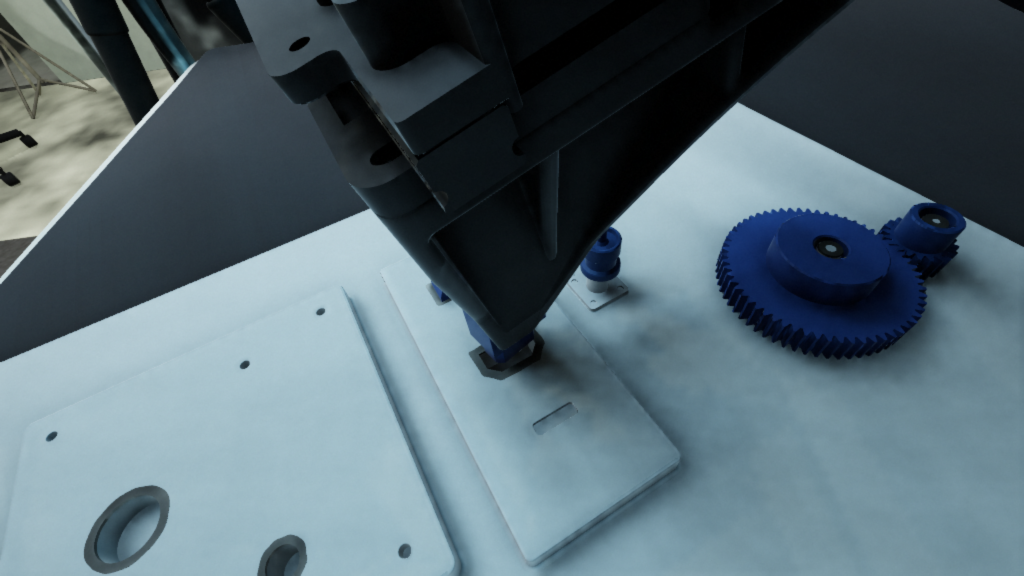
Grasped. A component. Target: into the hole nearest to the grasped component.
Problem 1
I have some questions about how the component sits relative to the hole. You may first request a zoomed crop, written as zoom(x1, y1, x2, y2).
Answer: zoom(420, 300, 550, 430)
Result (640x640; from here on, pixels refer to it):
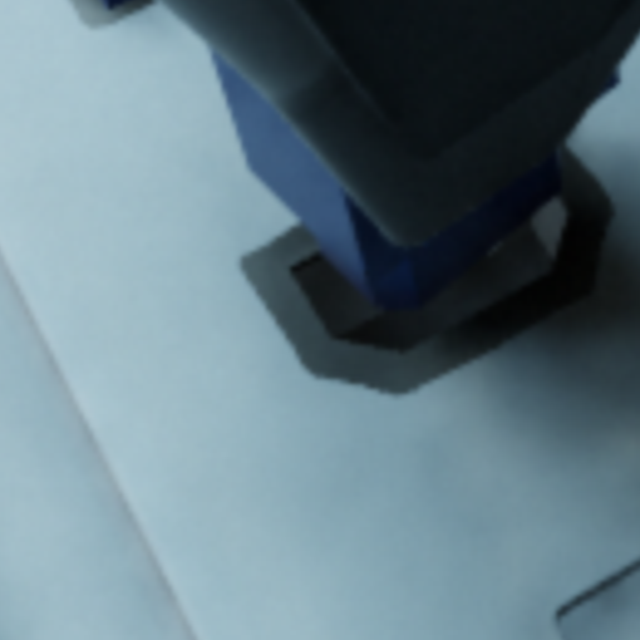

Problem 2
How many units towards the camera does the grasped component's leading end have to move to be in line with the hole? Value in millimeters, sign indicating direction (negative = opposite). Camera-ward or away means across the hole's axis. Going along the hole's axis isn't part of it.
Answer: 1.4

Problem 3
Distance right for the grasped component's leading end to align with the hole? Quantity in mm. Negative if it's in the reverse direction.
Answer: -1.3

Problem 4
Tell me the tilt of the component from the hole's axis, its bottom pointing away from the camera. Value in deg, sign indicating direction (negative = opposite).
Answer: 0
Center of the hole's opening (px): (441, 257)
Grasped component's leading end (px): (453, 212)
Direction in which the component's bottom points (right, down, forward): [0.11, 0.62, 0.78]
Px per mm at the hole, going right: 14.8
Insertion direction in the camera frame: [0.10, 0.63, 0.77]

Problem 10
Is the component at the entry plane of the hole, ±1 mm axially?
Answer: No
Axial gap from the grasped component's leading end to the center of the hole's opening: 2.9 mm
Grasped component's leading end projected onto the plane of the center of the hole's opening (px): (457, 235)
